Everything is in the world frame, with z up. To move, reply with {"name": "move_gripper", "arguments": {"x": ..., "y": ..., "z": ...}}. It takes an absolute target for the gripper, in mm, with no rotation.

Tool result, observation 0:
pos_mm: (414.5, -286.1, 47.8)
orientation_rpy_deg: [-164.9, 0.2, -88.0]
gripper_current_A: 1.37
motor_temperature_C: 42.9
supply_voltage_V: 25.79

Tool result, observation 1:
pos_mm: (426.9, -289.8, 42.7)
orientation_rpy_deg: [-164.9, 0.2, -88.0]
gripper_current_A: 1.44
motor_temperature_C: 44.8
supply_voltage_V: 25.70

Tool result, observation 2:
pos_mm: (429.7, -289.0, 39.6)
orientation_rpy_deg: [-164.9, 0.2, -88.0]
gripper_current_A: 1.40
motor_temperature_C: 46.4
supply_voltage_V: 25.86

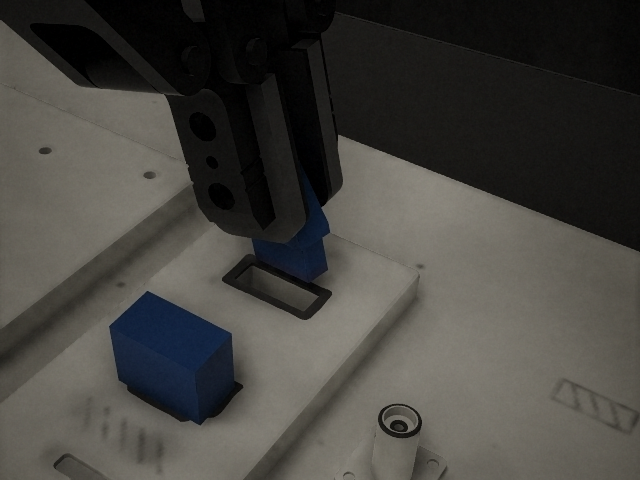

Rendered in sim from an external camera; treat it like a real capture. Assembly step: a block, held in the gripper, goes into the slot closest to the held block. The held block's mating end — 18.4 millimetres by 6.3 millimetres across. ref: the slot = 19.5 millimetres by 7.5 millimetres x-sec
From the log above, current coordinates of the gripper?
(429.7, -289.0, 39.6)
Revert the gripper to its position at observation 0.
{"name": "move_gripper", "arguments": {"x": 414.5, "y": -286.1, "z": 47.8}}
